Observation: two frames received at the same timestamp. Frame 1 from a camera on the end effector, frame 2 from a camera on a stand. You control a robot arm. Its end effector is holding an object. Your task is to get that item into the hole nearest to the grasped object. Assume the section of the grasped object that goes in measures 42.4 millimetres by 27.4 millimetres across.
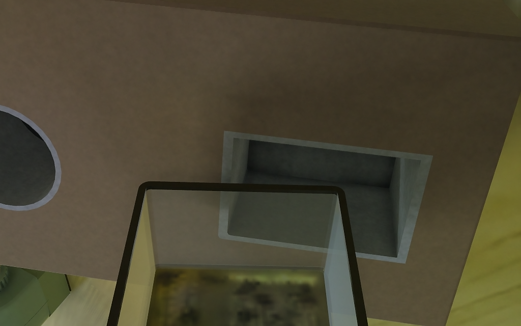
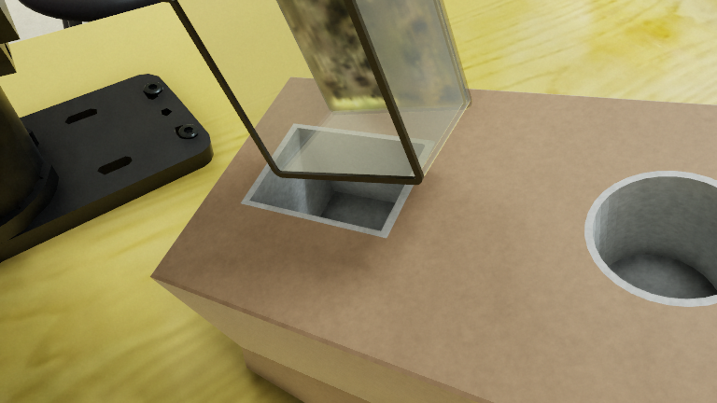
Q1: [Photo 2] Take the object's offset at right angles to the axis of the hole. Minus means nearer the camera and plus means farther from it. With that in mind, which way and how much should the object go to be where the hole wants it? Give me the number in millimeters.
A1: +11.6 mm

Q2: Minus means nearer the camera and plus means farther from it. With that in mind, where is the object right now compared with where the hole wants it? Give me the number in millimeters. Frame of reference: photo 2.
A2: -11.6 mm

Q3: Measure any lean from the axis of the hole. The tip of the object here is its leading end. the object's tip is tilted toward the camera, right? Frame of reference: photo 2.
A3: yes

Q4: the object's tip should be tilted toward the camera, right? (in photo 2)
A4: no

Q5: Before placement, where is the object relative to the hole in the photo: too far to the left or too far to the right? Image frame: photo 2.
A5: It's too far to the right.

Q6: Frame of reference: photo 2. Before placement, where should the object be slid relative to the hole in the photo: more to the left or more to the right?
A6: It should be slid more to the left.

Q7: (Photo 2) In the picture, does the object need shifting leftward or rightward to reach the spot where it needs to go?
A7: It needs shifting leftward.
